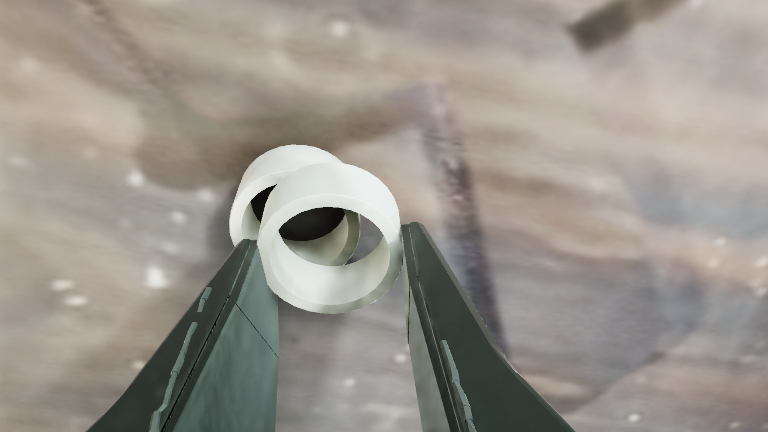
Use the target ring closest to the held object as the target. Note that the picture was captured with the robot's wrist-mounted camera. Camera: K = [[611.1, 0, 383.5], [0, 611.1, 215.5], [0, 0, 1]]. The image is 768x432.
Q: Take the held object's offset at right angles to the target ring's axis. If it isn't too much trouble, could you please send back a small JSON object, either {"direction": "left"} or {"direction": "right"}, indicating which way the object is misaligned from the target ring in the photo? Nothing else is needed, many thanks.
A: {"direction": "right"}
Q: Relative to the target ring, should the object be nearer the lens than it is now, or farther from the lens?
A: Farther
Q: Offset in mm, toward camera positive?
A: 3.5 mm
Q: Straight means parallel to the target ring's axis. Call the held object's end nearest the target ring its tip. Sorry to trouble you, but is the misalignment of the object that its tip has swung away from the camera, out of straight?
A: No
